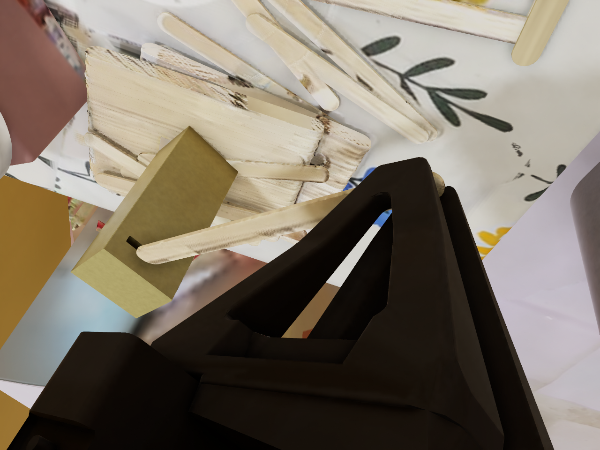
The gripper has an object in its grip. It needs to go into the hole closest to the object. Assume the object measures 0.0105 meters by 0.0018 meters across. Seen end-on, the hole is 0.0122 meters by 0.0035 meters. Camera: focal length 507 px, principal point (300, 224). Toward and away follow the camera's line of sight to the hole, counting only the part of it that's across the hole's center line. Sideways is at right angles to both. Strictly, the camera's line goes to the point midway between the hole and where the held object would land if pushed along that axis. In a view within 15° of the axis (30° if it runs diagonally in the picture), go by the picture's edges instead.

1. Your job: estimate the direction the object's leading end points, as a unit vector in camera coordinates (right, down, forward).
[-0.81, 0.20, 0.55]
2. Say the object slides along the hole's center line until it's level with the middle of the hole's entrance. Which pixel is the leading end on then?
(126, 266)
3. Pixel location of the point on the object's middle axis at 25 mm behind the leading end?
(185, 246)
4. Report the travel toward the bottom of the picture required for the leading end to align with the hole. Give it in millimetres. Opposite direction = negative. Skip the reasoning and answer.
-3.8
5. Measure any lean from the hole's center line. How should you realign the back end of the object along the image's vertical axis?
Tilt it up
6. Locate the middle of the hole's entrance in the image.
(139, 247)
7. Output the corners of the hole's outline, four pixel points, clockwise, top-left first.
(129, 235), (152, 253), (149, 259), (125, 241)
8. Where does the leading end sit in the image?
(141, 257)
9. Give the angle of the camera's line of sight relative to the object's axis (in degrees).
38.8
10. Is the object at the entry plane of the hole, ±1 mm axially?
no
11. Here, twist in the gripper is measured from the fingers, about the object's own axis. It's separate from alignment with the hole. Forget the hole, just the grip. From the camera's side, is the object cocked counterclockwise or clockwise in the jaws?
counterclockwise
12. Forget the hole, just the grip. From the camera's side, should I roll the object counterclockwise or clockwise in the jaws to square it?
clockwise
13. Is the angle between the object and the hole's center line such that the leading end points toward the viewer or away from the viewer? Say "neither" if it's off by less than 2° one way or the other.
neither
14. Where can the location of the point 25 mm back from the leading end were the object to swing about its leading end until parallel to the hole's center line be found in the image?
(177, 234)
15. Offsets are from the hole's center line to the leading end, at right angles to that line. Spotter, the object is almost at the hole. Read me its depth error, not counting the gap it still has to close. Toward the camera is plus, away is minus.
+10.4 mm
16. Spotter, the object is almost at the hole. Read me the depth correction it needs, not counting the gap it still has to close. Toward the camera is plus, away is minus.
-10.4 mm
